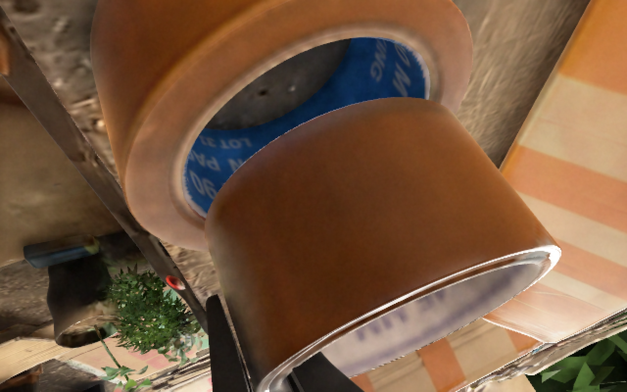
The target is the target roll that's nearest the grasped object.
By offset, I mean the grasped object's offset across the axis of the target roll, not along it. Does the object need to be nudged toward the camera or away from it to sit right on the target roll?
Toward it
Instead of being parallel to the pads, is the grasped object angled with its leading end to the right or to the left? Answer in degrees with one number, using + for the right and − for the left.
4
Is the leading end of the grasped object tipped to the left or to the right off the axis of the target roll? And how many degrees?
3° right
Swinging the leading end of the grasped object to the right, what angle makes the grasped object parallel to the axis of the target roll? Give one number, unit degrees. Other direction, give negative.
-3
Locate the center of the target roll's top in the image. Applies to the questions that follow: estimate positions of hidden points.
[314, 153]
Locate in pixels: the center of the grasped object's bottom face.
[338, 198]
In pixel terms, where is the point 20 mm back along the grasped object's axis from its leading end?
[363, 251]
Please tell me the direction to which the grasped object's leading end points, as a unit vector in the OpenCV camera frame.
[-0.36, -0.80, 0.48]
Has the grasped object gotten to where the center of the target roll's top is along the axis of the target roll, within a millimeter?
No
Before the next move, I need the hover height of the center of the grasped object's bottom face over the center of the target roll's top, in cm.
0.7
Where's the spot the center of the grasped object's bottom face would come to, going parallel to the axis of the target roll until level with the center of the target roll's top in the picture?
[328, 181]
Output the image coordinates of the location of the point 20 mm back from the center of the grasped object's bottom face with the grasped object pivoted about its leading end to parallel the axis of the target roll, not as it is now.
[367, 249]
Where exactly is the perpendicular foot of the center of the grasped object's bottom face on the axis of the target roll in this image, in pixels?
[325, 171]
